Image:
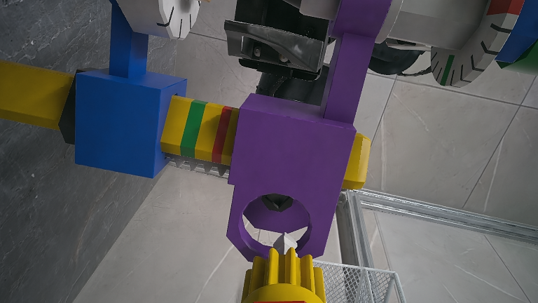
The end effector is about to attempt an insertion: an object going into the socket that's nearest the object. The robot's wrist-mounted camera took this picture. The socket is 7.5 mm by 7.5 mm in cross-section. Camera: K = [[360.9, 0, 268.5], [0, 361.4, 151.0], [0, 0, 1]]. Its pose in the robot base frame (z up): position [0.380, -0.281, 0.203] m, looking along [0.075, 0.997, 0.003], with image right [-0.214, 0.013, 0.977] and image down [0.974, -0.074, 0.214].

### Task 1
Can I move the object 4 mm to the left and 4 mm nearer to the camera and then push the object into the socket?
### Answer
Not yet. Swing the object's tail end 5° nearer to the camera, pivoting on its leading end. Then make that move, and slide it straight in.
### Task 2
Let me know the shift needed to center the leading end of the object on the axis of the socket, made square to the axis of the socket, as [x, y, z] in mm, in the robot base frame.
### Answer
[-2.9, -0.7, -5.0]
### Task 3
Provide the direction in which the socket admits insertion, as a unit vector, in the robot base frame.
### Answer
[-0.24, 0.97, 0.00]
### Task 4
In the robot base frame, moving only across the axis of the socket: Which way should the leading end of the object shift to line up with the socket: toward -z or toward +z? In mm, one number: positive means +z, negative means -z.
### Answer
-5
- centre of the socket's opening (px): [277, 197]
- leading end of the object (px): [285, 238]
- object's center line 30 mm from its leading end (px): [284, 294]
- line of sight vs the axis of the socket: 25°
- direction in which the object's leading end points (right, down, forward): [0.05, -0.39, 0.92]
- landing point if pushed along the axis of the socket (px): [286, 204]
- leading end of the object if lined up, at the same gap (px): [274, 228]
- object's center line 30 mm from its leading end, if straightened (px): [283, 287]
